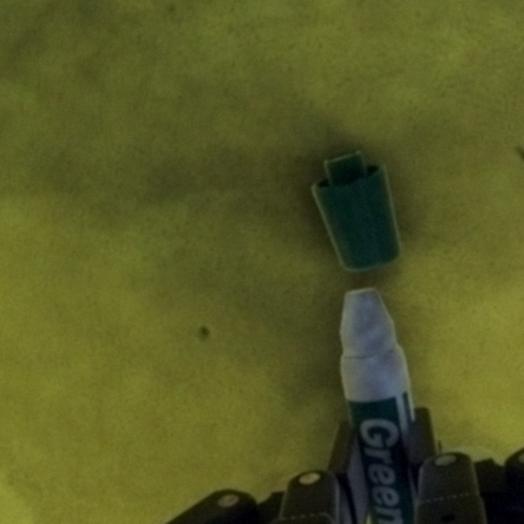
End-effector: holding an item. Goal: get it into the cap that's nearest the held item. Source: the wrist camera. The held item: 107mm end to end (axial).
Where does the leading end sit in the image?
(360, 290)
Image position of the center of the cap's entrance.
(371, 258)
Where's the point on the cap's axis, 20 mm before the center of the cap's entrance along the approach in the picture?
(391, 324)
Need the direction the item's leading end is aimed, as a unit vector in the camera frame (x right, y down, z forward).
[-0.16, -0.97, -0.19]
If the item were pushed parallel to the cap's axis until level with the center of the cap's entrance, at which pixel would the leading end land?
(352, 266)
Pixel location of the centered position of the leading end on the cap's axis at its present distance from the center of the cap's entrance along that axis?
(379, 282)
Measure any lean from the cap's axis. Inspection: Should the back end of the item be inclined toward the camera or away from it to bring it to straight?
The back end should be inclined 16° away from the camera.
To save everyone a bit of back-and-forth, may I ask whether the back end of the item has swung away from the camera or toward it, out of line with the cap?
Toward
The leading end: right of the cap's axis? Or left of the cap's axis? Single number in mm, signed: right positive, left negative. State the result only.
-5.3
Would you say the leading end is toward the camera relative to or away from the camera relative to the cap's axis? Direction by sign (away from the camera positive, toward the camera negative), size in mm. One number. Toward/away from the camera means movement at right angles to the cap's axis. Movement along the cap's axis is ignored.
-1.6
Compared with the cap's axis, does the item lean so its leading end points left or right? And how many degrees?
7 deg right
